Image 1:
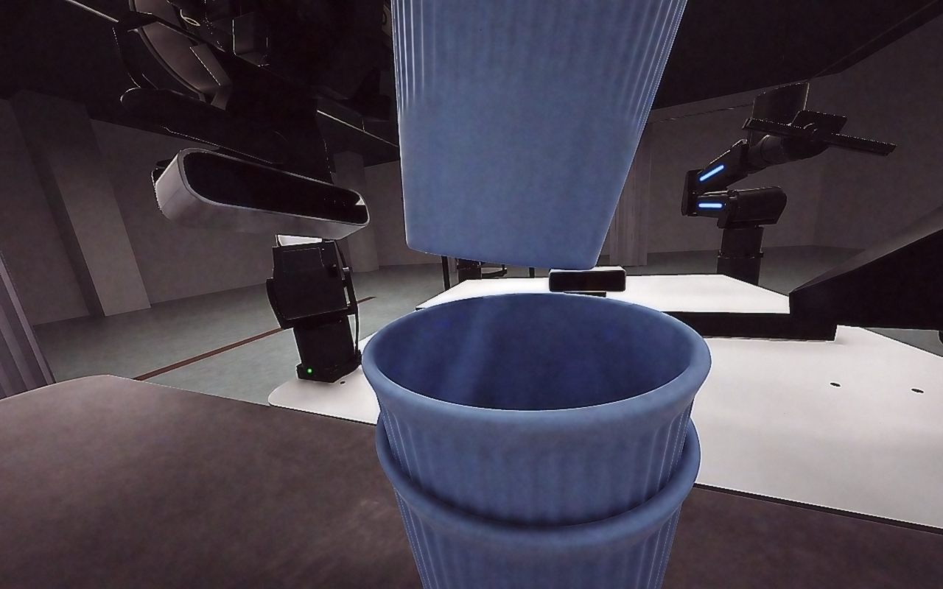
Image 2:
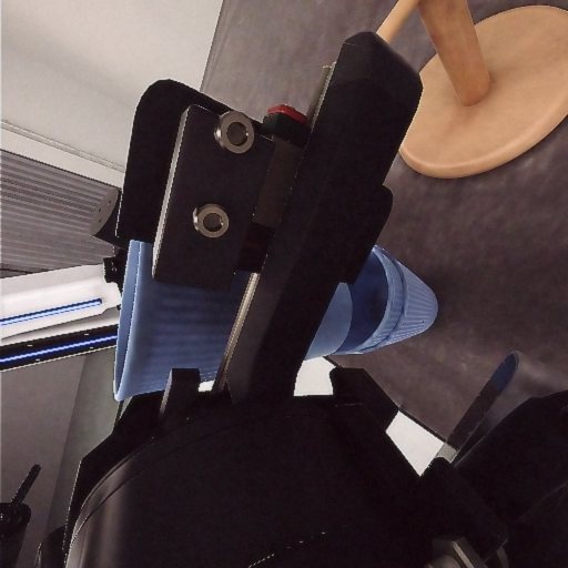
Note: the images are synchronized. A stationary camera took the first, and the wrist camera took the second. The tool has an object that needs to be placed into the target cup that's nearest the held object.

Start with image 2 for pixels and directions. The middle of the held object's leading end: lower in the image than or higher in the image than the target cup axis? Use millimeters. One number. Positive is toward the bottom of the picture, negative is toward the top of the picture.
12.7
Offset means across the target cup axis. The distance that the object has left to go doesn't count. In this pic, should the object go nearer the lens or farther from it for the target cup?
Farther
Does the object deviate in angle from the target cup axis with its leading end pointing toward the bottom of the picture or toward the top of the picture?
up
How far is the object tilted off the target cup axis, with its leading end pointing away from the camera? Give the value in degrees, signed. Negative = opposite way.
-11
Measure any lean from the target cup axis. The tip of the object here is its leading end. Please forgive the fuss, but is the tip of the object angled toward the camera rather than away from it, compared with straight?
Yes
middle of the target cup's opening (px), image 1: (517, 324)
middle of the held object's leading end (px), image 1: (498, 257)
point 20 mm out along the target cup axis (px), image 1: (514, 252)
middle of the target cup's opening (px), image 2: (334, 293)
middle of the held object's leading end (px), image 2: (320, 310)
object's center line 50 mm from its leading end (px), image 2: (248, 305)
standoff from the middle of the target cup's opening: 18.0 mm
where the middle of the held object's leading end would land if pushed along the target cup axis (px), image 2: (336, 312)
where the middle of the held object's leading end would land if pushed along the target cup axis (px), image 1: (501, 312)
